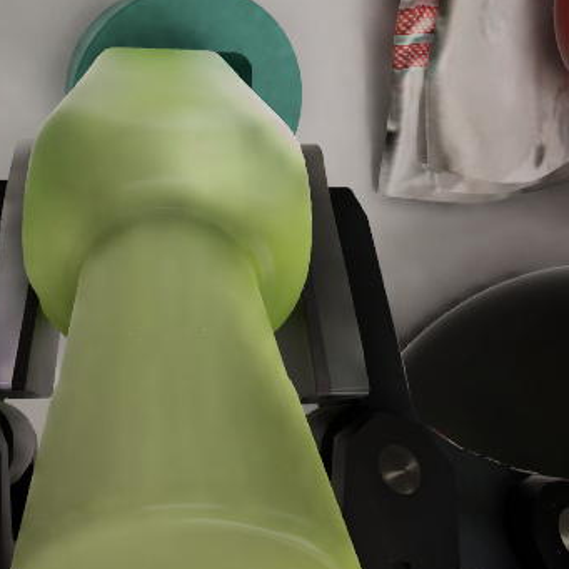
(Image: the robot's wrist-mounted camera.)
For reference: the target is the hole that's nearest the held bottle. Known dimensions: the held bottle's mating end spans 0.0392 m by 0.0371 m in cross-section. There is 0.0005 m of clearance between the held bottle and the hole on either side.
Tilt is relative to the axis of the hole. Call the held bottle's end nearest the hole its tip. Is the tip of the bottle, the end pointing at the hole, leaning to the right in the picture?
Yes
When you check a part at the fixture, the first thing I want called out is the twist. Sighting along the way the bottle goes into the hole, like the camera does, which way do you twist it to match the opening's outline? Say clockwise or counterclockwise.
counterclockwise
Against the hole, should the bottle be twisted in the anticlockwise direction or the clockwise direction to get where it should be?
anticlockwise
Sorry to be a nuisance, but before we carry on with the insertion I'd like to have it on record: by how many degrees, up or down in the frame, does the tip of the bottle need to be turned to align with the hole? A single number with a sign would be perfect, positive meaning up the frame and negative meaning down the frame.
-3°
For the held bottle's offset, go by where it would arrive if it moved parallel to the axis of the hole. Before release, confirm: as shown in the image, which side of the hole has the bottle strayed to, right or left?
Left
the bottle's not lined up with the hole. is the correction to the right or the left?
to the right
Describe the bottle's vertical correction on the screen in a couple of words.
Move it down
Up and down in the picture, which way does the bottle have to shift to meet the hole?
Down
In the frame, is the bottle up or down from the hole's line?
It's up from the line in the frame.
